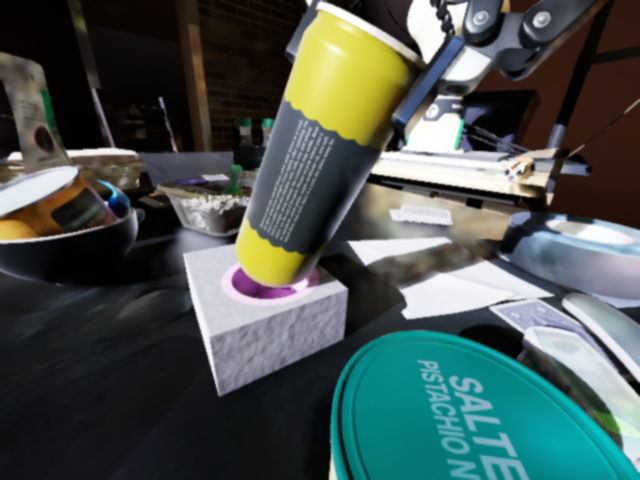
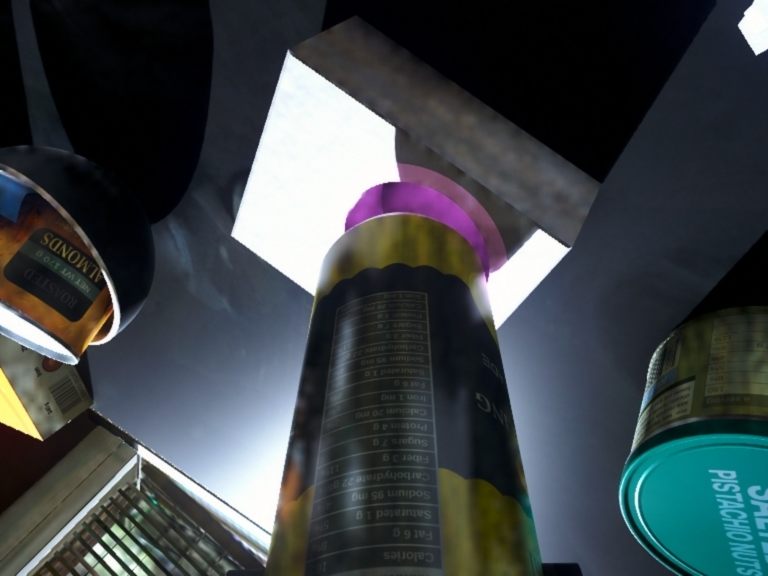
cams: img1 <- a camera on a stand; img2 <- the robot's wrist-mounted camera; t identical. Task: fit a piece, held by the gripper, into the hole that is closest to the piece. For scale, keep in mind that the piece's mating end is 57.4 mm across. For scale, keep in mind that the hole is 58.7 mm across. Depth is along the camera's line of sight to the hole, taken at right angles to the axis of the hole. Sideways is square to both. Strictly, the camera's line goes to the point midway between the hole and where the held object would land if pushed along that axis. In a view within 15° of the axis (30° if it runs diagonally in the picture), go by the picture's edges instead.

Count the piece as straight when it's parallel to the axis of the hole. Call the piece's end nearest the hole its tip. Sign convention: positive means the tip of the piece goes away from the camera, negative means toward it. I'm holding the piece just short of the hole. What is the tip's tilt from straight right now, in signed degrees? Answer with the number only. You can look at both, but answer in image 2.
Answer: 15.2
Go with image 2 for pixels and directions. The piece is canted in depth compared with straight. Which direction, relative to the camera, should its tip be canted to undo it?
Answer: Toward the camera
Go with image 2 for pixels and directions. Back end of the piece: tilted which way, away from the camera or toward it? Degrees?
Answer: Toward the camera, 15.2°
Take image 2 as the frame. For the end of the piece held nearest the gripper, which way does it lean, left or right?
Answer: right
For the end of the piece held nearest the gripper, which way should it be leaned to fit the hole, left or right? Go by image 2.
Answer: left
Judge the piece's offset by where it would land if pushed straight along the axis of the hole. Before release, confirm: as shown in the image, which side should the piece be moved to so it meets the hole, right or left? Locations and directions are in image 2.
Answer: Left
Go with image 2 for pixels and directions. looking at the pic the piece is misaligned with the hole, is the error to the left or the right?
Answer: to the right
